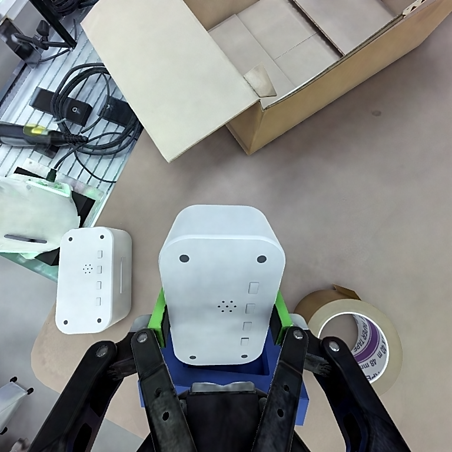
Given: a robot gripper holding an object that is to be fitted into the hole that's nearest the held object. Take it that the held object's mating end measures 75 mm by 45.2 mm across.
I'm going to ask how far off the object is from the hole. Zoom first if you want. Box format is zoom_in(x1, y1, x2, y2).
zoom_in(60, 160, 330, 430)
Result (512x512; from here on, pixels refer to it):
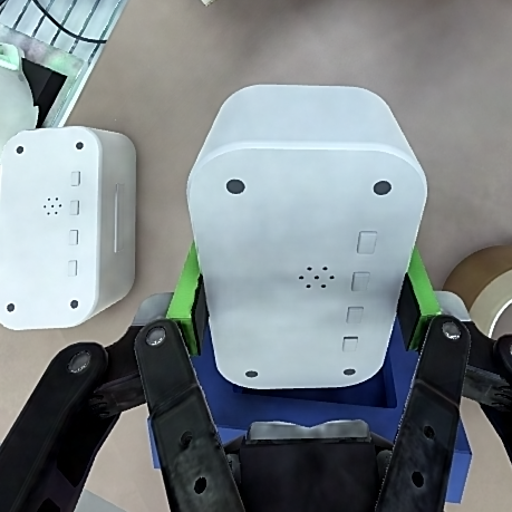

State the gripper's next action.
Swing the object's rear end 12.2° away from the viewer, pivoting on its leading end. Twist it 6.7° clockwise, as seen from its rear end. Move the object 9.3 mm to the right and 4.6 mm away from the viewer. Then push it straight in.

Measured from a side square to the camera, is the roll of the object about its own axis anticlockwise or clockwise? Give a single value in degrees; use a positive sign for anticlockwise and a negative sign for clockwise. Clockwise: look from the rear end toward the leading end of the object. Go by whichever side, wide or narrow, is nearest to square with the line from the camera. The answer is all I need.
+2.6

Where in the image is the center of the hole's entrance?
[316, 351]

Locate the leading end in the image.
[300, 340]

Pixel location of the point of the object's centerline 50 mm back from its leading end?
[302, 277]

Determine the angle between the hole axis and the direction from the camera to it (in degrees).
39.7°

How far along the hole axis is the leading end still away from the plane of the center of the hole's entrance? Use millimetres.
13.0 mm

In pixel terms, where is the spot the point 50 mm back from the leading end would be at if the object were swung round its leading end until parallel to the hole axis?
[302, 260]

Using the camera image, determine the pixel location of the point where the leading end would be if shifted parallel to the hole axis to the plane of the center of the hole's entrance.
[299, 358]
